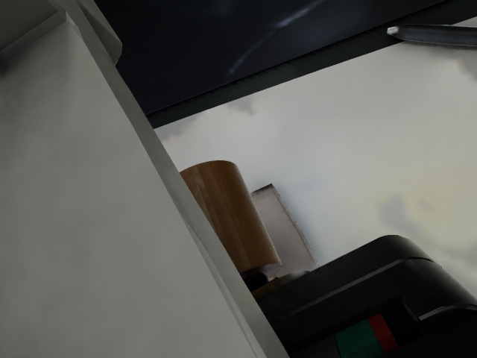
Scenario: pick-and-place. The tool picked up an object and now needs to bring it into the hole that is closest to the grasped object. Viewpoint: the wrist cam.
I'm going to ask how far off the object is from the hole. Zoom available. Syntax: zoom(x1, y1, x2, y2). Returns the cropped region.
zoom(200, 220, 310, 330)
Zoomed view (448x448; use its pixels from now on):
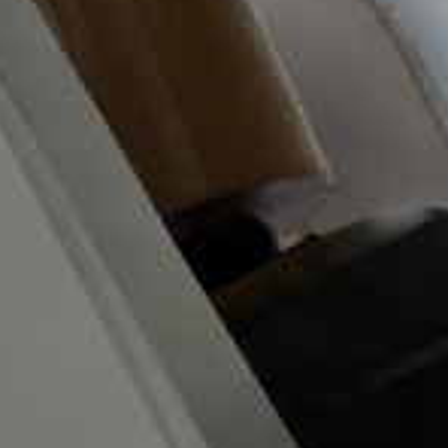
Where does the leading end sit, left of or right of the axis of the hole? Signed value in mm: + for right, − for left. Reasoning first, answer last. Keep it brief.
Leading end at (202, 248), hole at (161, 264)
Gap along the axis ≈ 0.6 mm
Pushed straight in, it lands at (199, 242)
Its miss has a component of 43.2 px right
Scale that way ≈ 12.18 px/mm
Offset = 43.2 / 12.18 = 3.5 mm
Final answer: 3.5
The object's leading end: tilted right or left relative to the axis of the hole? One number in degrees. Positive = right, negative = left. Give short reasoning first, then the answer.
Leading end at (202, 248)
10 mm back along its center line: (253, 366)
If it were straight, that would be at (250, 367)
The difference has a component of 3.1 px right
At about 12.63 px/mm, that's 3.1 / 12.63 = 0.2 mm
Its tail end leans asin(0.2 / 10) = 1° that way, so its leading end points left
Final answer: -1
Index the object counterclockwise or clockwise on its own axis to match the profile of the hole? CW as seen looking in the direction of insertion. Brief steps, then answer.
Across its leading end, its midline runs from (140, 282) to (265, 214)
Matched to the hole, that would run from (135, 282) to (269, 215)
So it's rolled about 11° counterclockwise
Final answer: clockwise
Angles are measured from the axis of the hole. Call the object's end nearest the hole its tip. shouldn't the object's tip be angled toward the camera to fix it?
no
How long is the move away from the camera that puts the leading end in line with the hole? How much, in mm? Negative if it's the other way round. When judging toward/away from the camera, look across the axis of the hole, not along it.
1.9
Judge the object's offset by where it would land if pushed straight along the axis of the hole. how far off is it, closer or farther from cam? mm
closer, 1.9 mm
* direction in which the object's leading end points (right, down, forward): [-0.40, -0.84, 0.38]
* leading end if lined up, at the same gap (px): (164, 270)
